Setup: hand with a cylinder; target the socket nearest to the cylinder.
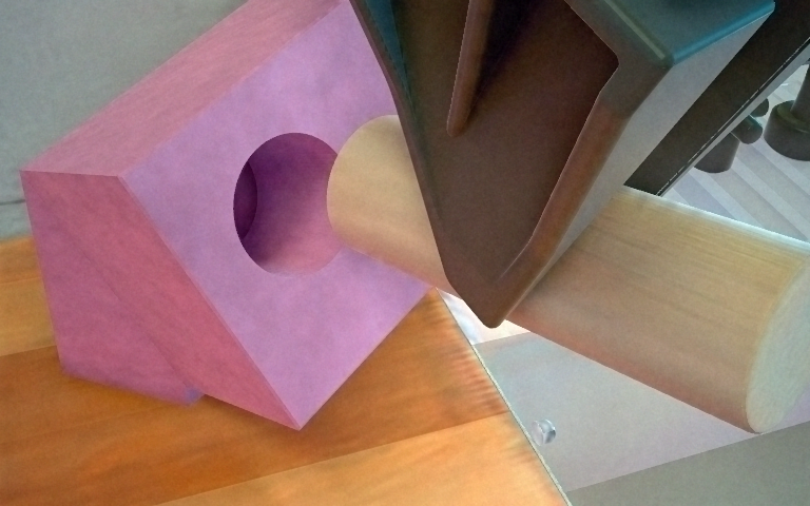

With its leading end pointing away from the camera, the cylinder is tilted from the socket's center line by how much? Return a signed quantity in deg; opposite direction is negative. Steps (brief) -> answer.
If it were straight, the cylinder would be seen about 40° from end-on
It's seen about 47° from end-on
Its rear end leans 47 - 40 = 7° away from the camera, so its leading end points toward the camera
So: -7
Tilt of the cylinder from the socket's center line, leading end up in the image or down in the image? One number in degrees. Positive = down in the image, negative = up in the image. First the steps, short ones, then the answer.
Leading end at (378, 183)
50 mm back along its center line: (577, 260)
If it were straight, that would be at (571, 193)
The difference has a component of 67.0 px down in the image
At about 5.95 px/mm, that's 67.0 / 5.95 = 11.3 mm
Its rear end leans asin(11.3 / 50) = 13° that way, so its leading end points up in the image
So: -13
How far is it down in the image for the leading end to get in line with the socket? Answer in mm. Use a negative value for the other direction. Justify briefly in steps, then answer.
Leading end at (378, 183), socket at (296, 205)
Gap along the axis ≈ 13.9 mm
Pushed straight in, it lands at (337, 181)
Its miss has a component of 27.3 px up in the image
Scale that way ≈ 4.72 px/mm
Offset = 27.3 / 4.72 = 5.8 mm
So: +5.8
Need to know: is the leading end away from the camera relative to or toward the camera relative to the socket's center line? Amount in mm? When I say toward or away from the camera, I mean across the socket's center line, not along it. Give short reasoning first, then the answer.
Leading end at (378, 183), socket at (296, 205)
Gap along the axis ≈ 13.9 mm
Pushed straight in, it lands at (337, 181)
Its miss has a component of 39.5 px away from the camera
Scale that way ≈ 3.83 px/mm
Offset = 39.5 / 3.83 = 10.3 mm
So: 10.3 mm away
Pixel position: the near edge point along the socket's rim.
(233, 202)
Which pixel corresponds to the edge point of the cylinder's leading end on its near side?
(326, 180)
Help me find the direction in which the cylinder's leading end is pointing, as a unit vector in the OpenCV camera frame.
[-0.70, -0.31, 0.65]
